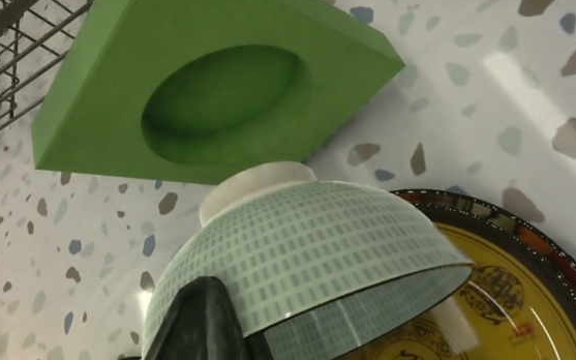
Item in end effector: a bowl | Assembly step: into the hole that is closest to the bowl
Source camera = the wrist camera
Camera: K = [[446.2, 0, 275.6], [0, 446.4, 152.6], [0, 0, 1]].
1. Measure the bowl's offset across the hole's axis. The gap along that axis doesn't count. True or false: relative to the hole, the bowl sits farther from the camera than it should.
False
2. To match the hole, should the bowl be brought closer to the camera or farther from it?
Farther
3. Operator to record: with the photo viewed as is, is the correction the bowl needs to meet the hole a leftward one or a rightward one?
Rightward
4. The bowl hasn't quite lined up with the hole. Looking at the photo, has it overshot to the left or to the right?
It has overshot to the left.
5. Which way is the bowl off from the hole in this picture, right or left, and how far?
Left, 2.7 mm
